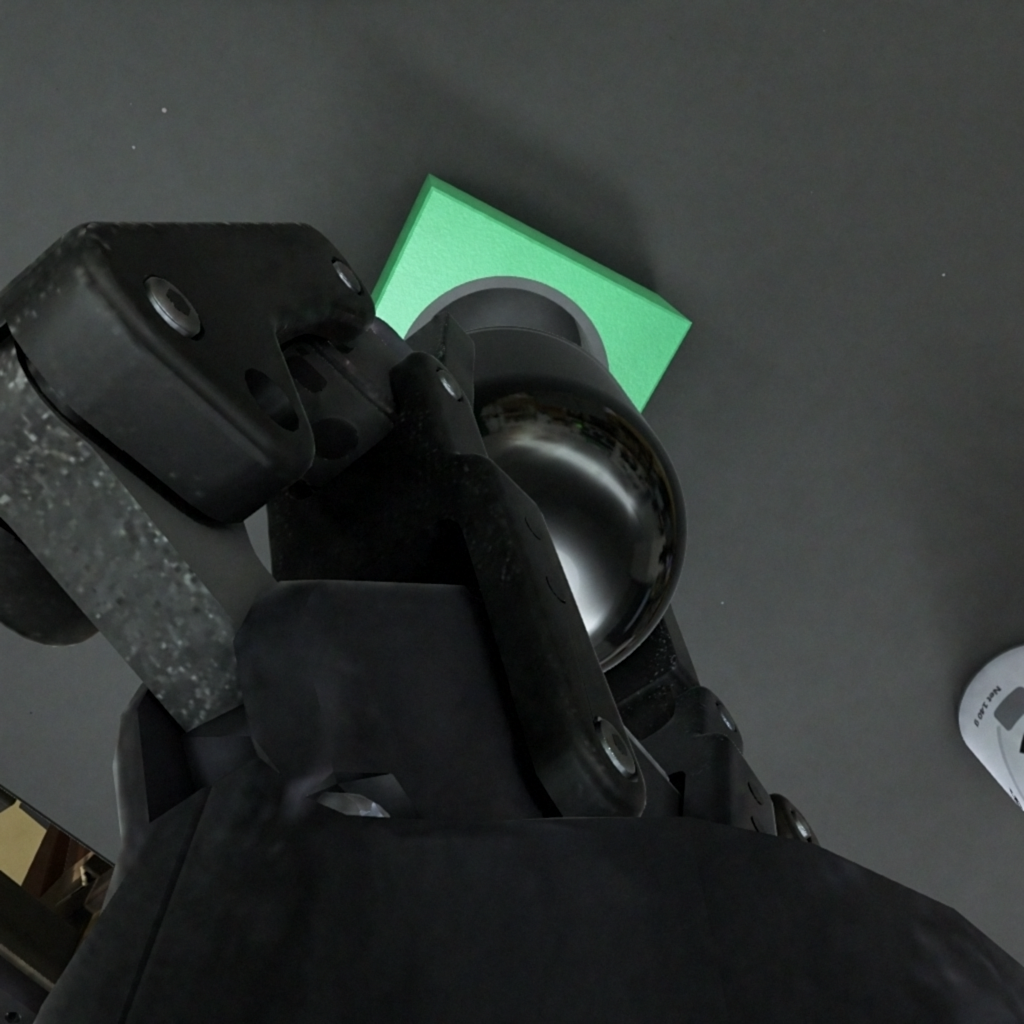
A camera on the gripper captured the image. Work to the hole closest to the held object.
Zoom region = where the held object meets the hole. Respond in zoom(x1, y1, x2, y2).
zoom(160, 200, 770, 810)
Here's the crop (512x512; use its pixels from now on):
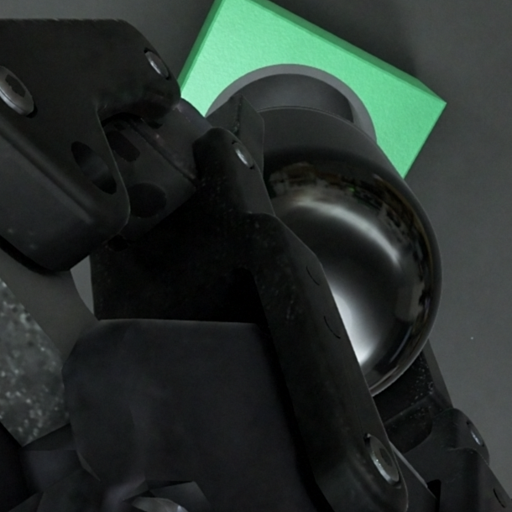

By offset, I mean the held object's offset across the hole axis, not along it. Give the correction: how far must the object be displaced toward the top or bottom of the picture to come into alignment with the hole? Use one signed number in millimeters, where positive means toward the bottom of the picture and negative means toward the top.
+11 mm

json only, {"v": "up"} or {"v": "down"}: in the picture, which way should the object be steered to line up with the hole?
{"v": "down"}

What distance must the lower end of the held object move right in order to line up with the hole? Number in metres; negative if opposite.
0.008

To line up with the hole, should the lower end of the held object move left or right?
Right

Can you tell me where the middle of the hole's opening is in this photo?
(287, 155)

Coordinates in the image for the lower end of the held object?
(287, 222)

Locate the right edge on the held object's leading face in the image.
(403, 218)

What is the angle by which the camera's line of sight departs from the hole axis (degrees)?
15.5°

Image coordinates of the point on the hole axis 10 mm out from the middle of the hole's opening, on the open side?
(290, 163)

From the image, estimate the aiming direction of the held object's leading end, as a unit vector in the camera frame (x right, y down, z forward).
[-0.10, -0.37, 0.93]

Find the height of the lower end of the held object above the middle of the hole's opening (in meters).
0.098 m

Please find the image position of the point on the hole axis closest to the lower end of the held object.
(322, 265)

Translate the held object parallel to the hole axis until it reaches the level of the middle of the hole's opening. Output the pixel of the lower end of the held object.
(262, 124)
